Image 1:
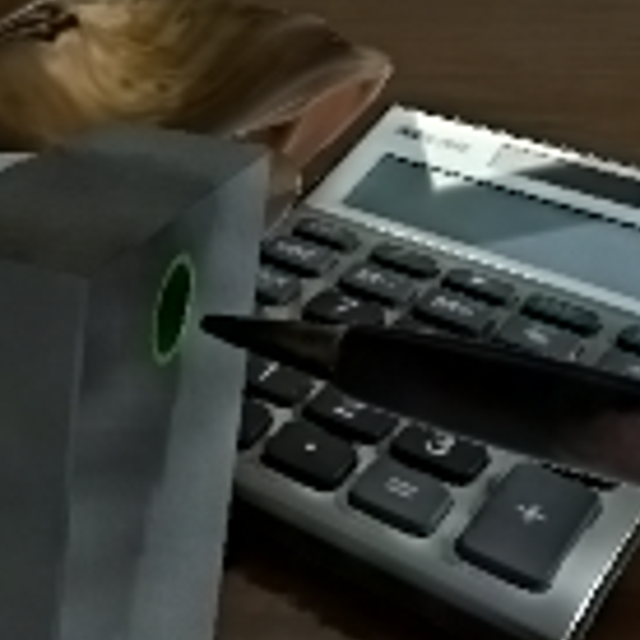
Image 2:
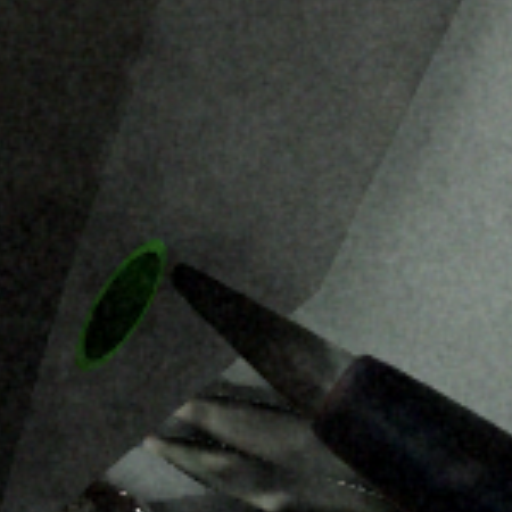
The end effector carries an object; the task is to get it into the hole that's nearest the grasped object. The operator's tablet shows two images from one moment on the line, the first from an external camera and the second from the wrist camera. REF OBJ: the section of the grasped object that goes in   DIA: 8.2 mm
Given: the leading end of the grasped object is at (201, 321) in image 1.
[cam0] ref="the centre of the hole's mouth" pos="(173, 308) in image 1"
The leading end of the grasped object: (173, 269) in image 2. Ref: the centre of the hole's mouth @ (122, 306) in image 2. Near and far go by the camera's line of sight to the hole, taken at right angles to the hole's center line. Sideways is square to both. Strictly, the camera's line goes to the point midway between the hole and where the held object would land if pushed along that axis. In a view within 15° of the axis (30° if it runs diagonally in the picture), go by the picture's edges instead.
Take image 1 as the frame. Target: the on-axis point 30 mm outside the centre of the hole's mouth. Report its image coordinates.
(450, 372)
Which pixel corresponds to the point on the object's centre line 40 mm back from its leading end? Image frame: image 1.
(572, 416)
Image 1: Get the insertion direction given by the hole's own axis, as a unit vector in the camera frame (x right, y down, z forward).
[-0.90, -0.18, 0.40]
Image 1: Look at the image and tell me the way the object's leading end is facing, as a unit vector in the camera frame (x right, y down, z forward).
[-0.86, -0.18, 0.48]
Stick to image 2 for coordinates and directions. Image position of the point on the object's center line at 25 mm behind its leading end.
(423, 452)
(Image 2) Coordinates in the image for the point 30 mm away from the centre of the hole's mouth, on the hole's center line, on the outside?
(440, 501)
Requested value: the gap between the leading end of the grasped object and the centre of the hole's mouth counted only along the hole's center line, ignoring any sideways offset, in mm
2.1 mm
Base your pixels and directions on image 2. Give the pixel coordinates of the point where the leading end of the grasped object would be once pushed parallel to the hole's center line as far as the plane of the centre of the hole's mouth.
(153, 256)
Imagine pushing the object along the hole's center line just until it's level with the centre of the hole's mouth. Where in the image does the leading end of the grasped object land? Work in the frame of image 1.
(183, 317)
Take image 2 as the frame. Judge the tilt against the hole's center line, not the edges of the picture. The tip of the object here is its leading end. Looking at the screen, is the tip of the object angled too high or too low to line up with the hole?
Too high
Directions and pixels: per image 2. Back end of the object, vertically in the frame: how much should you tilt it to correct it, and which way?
5°, up
